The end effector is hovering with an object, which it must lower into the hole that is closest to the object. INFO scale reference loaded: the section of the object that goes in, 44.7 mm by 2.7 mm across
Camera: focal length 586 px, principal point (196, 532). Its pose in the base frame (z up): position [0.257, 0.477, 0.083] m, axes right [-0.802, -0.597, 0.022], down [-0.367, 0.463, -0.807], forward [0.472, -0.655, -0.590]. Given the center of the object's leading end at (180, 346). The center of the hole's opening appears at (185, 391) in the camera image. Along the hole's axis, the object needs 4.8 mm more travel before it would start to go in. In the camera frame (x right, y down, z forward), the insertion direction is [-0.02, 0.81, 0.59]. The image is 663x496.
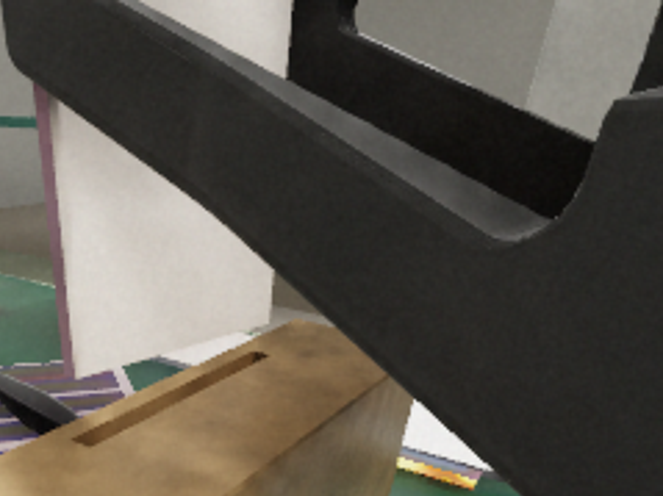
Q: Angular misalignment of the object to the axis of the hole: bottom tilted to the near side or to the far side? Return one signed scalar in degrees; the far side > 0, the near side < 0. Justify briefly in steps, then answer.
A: If it were straight, the object would be seen about 71° from end-on
It's seen about 75° from end-on
Its top leans 75 - 71 = 4° to the far side, so its bottom points to the near side
Answer: -4

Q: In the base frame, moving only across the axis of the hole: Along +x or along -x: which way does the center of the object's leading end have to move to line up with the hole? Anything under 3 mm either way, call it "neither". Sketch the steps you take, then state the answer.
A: Move right ≈ 0.8 mm, along [-0.79, -0.61, 0.00]
Move to the far side ≈ -6.6 mm, along [0.61, -0.79, 0.00]
x: 0.8 × -0.79 + -6.6 × 0.61 = -4.7 mm
Answer: -x

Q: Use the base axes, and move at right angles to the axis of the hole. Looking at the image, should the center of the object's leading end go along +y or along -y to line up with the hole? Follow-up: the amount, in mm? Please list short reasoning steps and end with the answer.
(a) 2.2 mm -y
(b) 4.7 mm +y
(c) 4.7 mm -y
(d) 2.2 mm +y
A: Move right ≈ 0.8 mm, along [-0.79, -0.61, 0.00]
Move to the far side ≈ -6.6 mm, along [0.61, -0.79, 0.00]
y: 0.8 × -0.61 + -6.6 × -0.79 = 4.7 mm
Answer: b

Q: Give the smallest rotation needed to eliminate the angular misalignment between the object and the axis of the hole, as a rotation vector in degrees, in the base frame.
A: [-3, -2, 0]

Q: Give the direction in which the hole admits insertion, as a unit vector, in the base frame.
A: [0.00, 0.00, -1.00]

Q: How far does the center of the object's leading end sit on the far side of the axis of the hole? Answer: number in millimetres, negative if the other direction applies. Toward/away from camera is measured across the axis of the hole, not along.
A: 6.6

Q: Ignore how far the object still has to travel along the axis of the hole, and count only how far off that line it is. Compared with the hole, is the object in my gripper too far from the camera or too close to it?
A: It's too far from the camera.

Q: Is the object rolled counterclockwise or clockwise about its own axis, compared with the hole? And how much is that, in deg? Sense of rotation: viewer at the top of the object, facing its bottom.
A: clockwise, 6°

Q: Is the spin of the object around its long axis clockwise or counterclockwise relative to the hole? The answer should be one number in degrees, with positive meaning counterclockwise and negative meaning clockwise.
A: -6

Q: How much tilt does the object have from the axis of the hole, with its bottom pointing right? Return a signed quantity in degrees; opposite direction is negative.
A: 0

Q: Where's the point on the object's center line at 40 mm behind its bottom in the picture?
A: (183, 23)

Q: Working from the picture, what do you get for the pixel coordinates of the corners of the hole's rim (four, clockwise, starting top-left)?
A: (69, 439), (252, 350), (270, 355), (90, 447)

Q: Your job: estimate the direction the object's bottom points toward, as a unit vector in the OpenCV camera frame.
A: [-0.02, 0.84, 0.54]

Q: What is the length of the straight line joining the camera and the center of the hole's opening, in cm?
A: 9.5 cm

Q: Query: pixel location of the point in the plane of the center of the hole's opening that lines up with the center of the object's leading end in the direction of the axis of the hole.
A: (180, 375)

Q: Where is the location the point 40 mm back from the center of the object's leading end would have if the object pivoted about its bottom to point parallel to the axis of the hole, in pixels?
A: (182, 20)
